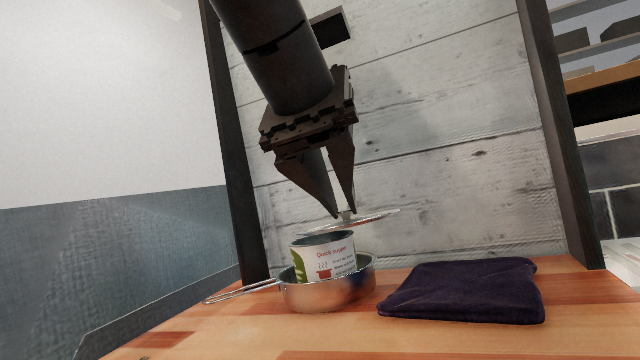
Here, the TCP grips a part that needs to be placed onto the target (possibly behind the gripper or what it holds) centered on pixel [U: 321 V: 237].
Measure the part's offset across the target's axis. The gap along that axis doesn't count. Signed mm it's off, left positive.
-26 mm
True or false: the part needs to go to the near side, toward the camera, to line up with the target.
False
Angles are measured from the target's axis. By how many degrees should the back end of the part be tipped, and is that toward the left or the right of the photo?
3°, toward the right.
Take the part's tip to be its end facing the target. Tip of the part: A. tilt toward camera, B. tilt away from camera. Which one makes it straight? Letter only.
B
